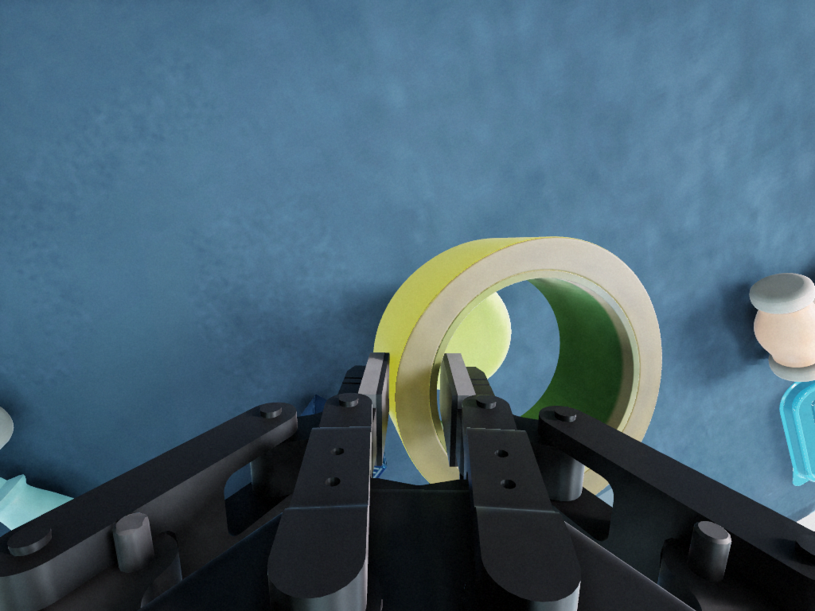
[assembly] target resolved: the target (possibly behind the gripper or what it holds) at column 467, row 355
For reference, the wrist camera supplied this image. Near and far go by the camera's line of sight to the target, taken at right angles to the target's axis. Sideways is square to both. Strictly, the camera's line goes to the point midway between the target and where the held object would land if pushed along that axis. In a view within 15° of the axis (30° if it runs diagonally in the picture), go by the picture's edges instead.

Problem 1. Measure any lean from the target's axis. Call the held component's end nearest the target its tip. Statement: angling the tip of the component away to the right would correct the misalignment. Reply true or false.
true
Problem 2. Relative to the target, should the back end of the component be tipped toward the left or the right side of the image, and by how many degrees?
Toward the left side, 8 degrees
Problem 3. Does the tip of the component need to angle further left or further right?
Further right
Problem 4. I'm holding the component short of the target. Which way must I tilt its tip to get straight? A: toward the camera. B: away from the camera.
A
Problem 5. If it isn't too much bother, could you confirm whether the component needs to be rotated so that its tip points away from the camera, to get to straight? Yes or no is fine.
No
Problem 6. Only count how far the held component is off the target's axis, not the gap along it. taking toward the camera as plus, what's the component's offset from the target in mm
+2 mm
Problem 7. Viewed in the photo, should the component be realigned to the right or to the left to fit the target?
Left
